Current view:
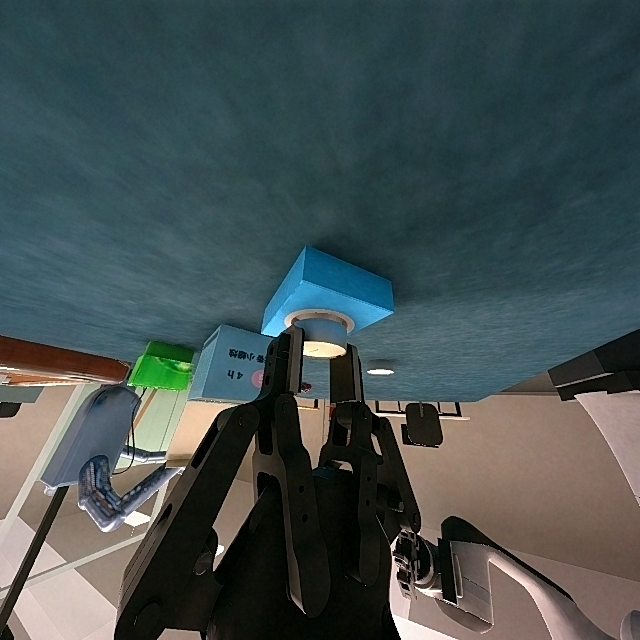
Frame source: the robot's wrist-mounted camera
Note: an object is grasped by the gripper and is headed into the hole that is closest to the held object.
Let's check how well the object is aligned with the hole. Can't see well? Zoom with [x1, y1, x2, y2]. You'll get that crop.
[250, 260, 370, 380]
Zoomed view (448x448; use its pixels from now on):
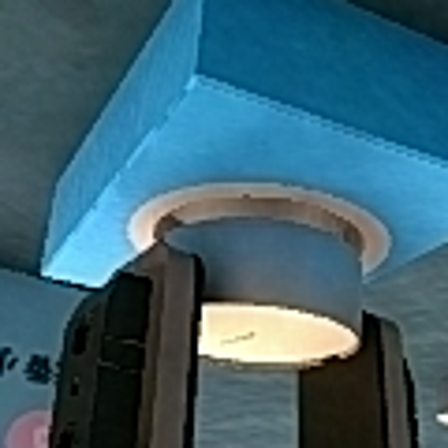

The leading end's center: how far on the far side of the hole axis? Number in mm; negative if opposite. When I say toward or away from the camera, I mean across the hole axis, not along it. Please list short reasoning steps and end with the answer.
Leading end at (257,260), hole at (258,244)
Gap along the axis ≈ 4.1 mm
Pushed straight in, it lands at (259,240)
Its miss has a component of 4.0 px nearer to the camera
Scale that way ≈ 2.16 px/mm
Offset = 4.0 / 2.16 = 1.9 mm
Final answer: -1.9

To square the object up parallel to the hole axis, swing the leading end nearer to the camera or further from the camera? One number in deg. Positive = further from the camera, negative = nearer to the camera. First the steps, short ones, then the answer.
If it were straight, the object would be seen about 68° from end-on
It's seen about 68° from end-on
Its tail end leans 68 - 68 = 0°
Final answer: 0

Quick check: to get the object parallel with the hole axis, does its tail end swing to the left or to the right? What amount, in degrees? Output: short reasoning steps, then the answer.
Leading end at (257,260)
10 mm back along its center line: (254,312)
If it were straight, that would be at (254,312)
The difference has a component of 0.3 px to the left
At about 5.62 px/mm, that's 0.3 / 5.62 = 0.1 mm
Its tail end leans asin(0.1 / 10) = 1° that way, so its leading end points to the right
Final answer: Right, 1°
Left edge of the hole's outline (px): (153,237)
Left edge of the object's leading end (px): (154,253)
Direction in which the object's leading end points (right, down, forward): [0.06, -0.90, 0.42]
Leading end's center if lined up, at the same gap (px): (257,264)
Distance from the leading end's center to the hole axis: 1.9 mm
